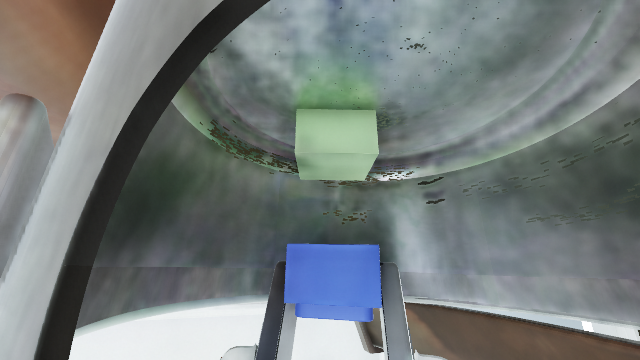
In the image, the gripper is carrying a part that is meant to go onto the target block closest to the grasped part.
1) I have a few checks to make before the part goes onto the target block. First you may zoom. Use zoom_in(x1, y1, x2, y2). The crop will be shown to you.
zoom_in(230, 70, 520, 360)
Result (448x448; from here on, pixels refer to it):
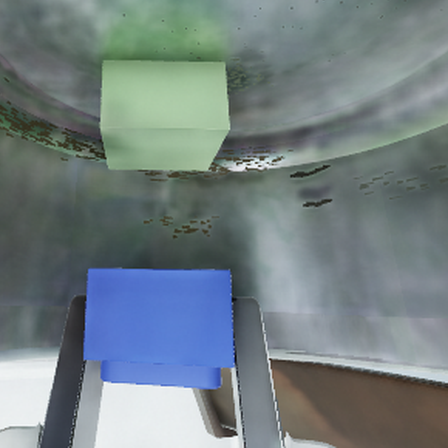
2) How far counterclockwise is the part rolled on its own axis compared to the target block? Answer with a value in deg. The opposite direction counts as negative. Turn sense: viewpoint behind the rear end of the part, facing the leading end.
11
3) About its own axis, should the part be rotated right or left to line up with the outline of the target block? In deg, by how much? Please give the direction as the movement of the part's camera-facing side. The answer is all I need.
Right, 11°
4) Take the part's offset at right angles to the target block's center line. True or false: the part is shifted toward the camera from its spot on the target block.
False
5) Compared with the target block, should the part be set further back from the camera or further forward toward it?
Further forward
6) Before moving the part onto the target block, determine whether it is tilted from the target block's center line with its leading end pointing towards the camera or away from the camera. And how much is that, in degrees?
Towards, 3°
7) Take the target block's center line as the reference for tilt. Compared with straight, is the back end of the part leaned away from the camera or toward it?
Away from the camera
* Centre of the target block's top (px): [161, 152]
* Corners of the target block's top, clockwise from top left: [99, 127], [231, 128], [208, 171], [107, 170]
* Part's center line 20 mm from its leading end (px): [165, 356]
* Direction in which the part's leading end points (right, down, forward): [0.02, -0.96, 0.28]
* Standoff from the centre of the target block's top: 32 mm
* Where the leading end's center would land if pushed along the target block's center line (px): [163, 155]
